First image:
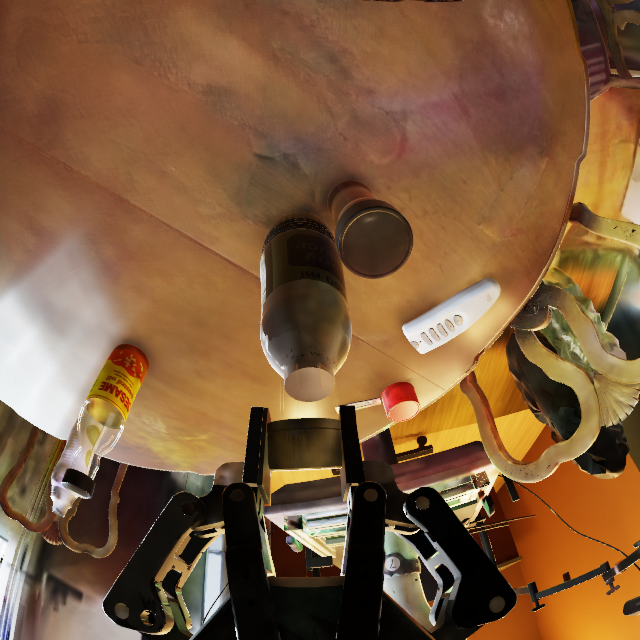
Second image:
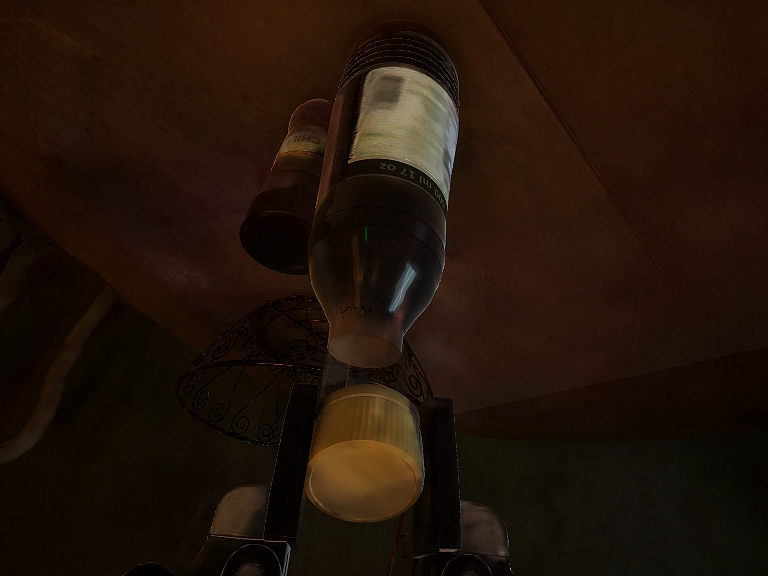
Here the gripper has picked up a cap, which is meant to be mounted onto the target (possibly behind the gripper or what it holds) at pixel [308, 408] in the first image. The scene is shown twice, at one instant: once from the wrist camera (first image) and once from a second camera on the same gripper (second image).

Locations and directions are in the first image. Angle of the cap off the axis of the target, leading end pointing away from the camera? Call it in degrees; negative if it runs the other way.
-27
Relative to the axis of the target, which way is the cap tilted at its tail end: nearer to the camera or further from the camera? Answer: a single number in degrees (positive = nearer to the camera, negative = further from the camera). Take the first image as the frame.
-27
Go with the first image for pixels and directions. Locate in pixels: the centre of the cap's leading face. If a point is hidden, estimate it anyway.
(303, 424)
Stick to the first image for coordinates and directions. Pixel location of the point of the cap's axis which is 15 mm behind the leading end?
(305, 458)
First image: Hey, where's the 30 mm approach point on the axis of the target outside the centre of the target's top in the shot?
(312, 465)
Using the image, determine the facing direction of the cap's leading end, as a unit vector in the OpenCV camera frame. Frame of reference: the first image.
[-0.06, -0.89, 0.46]
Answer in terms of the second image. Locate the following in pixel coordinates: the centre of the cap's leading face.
(366, 427)
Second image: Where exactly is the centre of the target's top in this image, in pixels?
(361, 397)
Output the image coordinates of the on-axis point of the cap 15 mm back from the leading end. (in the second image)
(364, 469)
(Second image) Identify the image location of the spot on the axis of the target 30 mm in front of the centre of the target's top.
(348, 503)
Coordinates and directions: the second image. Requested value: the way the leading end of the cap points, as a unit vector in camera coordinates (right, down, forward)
[0.01, -0.45, 0.89]
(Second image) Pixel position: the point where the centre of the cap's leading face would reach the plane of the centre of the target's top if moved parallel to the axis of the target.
(369, 398)
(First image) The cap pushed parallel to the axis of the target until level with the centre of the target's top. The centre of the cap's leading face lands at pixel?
(303, 408)
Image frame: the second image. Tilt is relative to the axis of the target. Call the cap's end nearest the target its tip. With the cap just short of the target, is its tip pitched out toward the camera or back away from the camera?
Back away from the camera
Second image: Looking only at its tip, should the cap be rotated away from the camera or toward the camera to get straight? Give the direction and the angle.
Toward the camera, 27°
